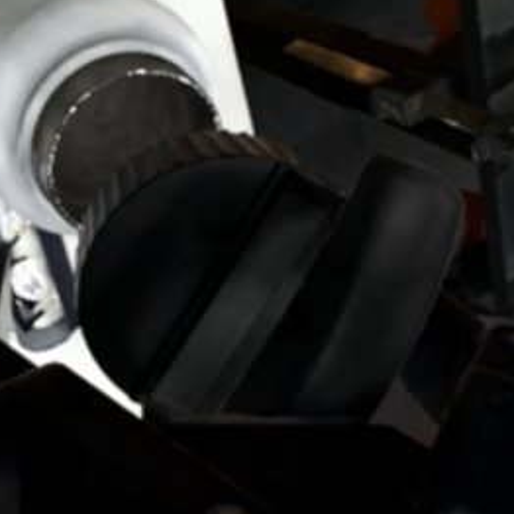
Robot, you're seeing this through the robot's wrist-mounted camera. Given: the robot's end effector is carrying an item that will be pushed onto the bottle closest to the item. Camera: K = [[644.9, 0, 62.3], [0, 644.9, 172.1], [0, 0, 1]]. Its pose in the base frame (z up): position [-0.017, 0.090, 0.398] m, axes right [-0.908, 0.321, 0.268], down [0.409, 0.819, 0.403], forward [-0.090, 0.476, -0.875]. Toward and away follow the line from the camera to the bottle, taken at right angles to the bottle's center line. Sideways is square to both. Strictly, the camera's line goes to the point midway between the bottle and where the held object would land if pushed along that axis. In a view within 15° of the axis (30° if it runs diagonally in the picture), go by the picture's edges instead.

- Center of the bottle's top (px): [138, 161]
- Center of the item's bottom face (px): [206, 255]
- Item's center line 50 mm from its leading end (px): [264, 374]
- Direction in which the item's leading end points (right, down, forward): [0.00, -0.32, 0.95]
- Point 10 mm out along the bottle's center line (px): [151, 174]
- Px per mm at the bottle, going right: 3.3
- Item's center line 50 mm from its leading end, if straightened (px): [327, 389]
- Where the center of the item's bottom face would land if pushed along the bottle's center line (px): [147, 190]
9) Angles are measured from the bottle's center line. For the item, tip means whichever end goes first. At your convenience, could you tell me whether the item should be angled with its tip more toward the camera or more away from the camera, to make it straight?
Toward
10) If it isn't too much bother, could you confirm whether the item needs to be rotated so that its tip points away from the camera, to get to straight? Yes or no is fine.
No
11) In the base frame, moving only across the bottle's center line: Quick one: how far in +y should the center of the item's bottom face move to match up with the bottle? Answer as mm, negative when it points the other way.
-11
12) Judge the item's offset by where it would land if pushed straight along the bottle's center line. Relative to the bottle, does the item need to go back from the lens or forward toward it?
Forward toward the lens, 10 mm.
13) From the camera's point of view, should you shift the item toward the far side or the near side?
The near side
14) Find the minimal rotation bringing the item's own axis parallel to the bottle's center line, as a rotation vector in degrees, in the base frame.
[-11, -12, 0]
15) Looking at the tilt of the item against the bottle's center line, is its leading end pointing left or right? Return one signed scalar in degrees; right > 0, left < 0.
7.6
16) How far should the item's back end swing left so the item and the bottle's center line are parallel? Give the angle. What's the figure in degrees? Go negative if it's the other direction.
-7.6
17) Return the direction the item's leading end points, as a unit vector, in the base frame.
[-0.21, 0.19, -0.96]
